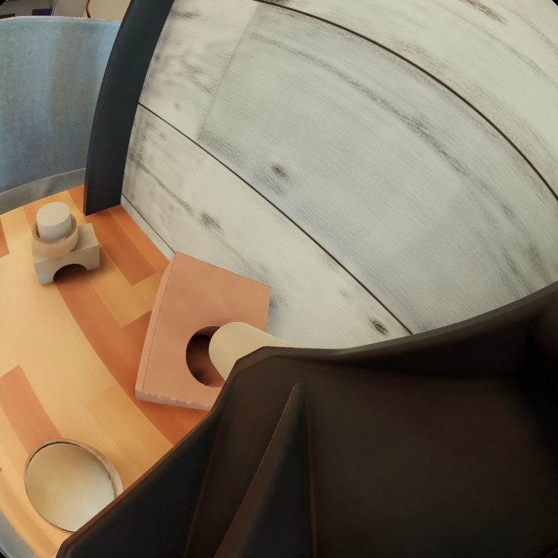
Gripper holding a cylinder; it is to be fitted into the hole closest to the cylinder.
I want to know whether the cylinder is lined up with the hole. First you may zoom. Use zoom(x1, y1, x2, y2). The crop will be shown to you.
zoom(150, 270, 310, 430)
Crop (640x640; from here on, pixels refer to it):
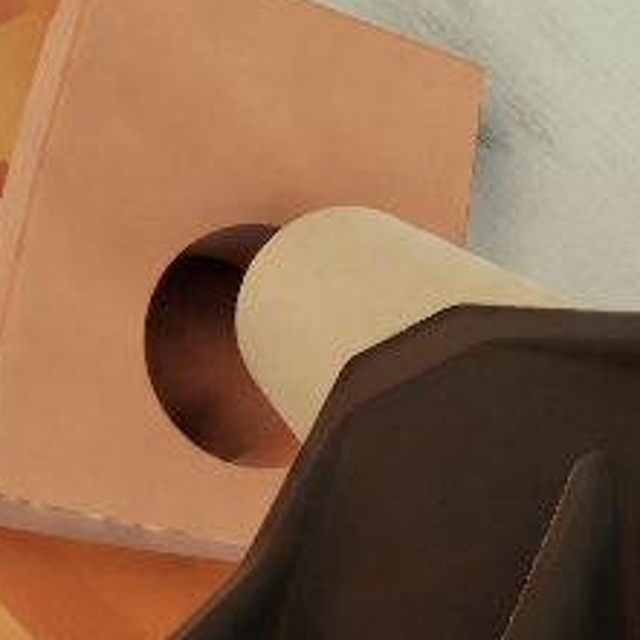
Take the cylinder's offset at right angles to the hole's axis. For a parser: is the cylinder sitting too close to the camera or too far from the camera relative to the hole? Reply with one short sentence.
It is too far from the camera.
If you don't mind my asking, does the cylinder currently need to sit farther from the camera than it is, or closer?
closer
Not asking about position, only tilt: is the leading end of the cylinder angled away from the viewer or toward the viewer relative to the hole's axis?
away
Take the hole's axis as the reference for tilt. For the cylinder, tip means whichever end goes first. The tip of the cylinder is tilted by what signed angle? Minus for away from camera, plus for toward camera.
-12°
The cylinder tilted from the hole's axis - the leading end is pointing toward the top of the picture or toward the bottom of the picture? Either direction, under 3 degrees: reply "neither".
up
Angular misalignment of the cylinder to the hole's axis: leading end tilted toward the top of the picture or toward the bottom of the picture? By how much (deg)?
up, 18 degrees
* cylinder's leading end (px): [343, 315]
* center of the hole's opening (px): [263, 345]
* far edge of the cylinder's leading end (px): [445, 297]
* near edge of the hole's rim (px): [147, 371]
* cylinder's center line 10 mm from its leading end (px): [368, 335]
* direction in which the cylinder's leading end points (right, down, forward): [-0.44, -0.01, 0.90]
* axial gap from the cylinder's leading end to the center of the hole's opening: 10 mm
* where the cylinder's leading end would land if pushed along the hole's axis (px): [313, 322]
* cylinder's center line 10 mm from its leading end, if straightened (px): [379, 306]
